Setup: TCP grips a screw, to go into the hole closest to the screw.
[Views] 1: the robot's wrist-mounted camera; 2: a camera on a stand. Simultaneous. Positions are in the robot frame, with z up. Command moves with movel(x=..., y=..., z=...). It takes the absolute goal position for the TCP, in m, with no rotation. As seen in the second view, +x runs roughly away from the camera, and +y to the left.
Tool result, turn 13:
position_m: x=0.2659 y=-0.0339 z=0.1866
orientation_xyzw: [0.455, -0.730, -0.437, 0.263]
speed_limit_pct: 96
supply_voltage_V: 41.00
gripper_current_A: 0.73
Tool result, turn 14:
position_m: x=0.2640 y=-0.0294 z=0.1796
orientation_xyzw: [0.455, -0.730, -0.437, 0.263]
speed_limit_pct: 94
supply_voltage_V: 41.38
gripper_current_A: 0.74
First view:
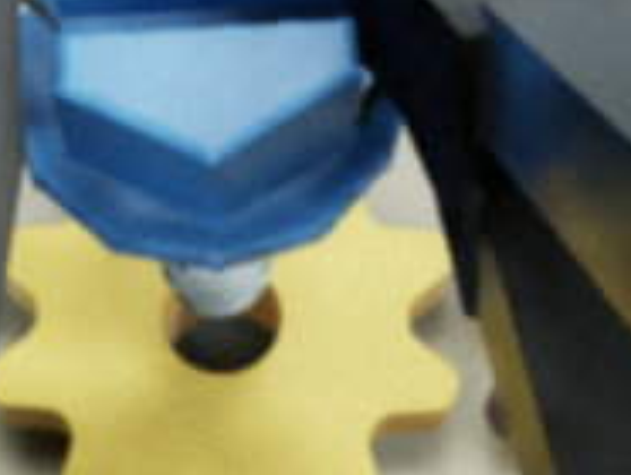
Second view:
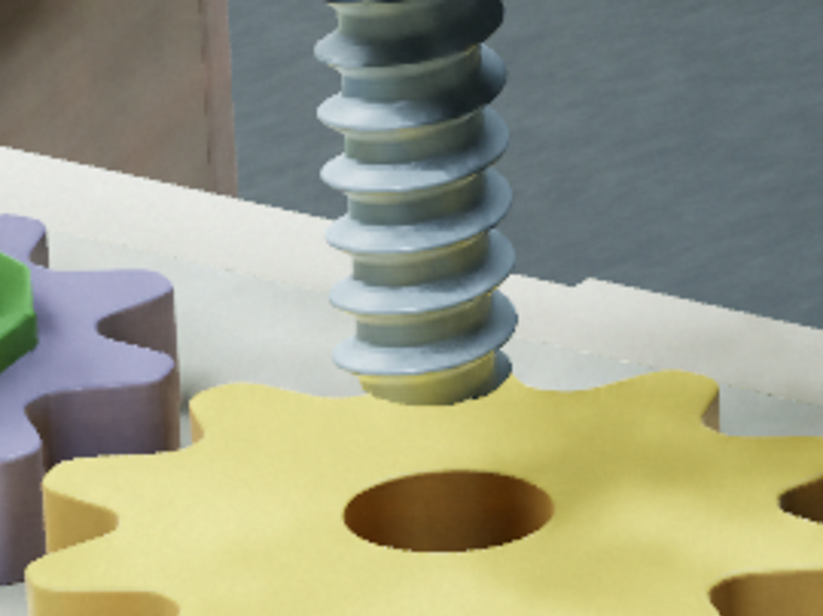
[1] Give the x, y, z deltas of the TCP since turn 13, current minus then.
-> x=-0.0019 y=0.0045 z=-0.0070
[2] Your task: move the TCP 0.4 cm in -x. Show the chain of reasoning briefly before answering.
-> Now at x=0.2640 y=-0.0294 z=0.1796
Move by x=-0.0040 y=0.0000 z=0.0000
x: 0.2640 - 0.0040 = 0.2600
y: -0.0294 + 0.0000 = -0.0294
z: 0.1796 + 0.0000 = 0.1796
Answer: movel(x=0.2600, y=-0.0294, z=0.1796)
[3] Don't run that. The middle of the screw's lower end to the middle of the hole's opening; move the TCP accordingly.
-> movel(x=0.2655, y=-0.0302, z=0.1700)
